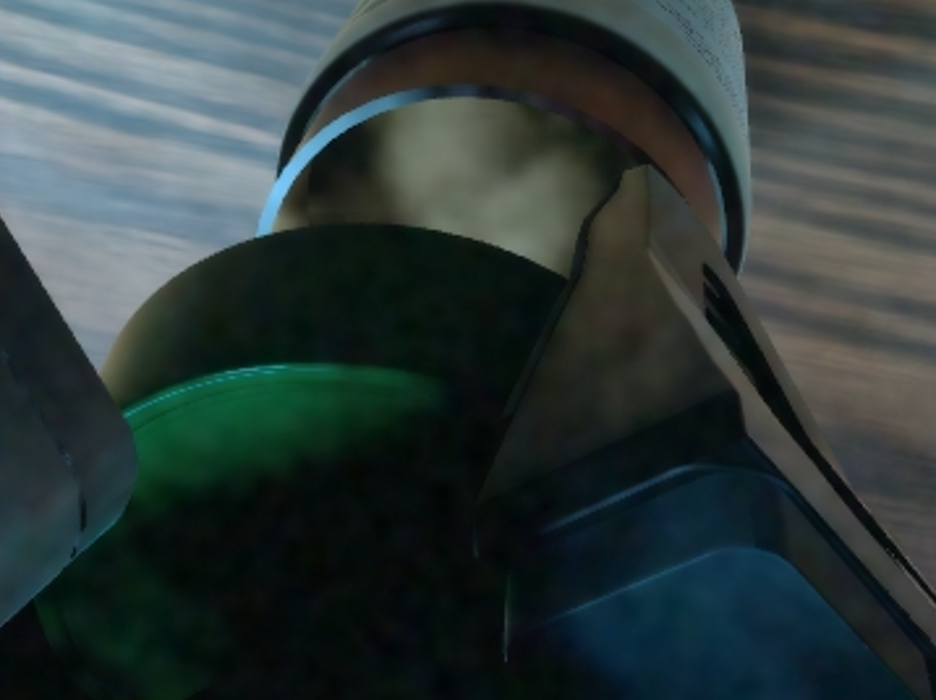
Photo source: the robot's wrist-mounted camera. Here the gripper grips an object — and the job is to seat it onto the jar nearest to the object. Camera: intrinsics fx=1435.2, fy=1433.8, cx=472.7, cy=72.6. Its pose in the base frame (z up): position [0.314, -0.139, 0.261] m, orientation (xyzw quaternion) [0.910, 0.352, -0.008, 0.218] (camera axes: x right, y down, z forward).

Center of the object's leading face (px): (393, 475)
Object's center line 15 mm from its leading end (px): (370, 584)
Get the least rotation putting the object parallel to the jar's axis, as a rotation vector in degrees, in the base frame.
[-2, -6, 0]
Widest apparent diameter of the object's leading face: 616 px
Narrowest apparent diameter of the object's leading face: 451 px
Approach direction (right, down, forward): [0.17, -0.39, 0.91]
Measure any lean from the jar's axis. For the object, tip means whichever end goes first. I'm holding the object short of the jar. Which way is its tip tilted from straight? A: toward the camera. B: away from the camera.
A
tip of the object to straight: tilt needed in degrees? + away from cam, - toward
+4.4°
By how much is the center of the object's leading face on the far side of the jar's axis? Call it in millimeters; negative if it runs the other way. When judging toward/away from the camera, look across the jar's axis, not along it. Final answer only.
+6.5
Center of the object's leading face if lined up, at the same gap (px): (438, 440)
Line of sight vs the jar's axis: 33.5°
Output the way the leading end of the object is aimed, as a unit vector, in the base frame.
[-0.11, 0.03, -0.99]
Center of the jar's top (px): (480, 300)
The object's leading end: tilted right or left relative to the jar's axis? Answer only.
Left
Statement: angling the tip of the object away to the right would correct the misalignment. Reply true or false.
true
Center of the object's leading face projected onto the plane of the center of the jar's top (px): (442, 333)
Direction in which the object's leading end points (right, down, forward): [0.11, -0.48, 0.87]
